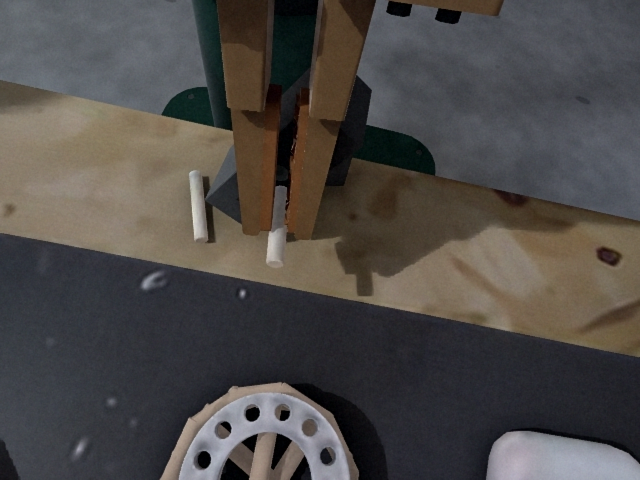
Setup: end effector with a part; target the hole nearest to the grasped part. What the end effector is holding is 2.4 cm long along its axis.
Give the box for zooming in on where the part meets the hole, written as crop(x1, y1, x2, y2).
crop(200, 140, 370, 310)
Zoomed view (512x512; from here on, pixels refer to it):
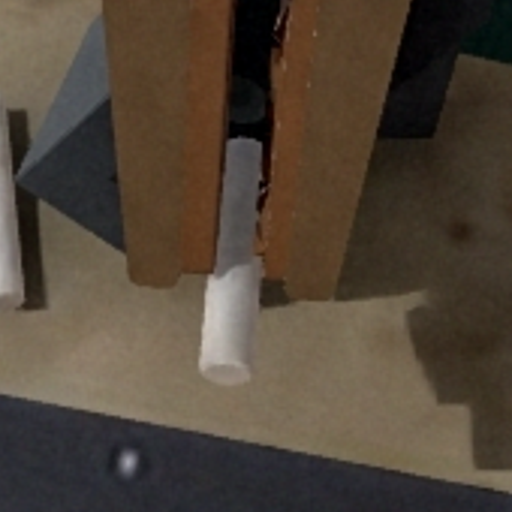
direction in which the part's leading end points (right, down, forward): [0.02, -0.88, 0.48]
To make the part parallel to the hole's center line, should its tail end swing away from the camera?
no
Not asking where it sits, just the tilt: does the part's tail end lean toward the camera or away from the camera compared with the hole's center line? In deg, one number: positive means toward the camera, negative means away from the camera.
-7
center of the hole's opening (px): (237, 99)
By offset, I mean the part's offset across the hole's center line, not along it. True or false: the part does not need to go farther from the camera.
True
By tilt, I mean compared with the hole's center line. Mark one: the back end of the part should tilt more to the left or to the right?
left
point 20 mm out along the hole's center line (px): (182, 257)
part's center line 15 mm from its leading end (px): (233, 288)
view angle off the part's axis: 55°
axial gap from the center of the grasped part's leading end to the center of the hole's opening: 3.1 mm
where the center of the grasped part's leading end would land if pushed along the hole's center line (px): (251, 128)
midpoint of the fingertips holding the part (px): (236, 238)
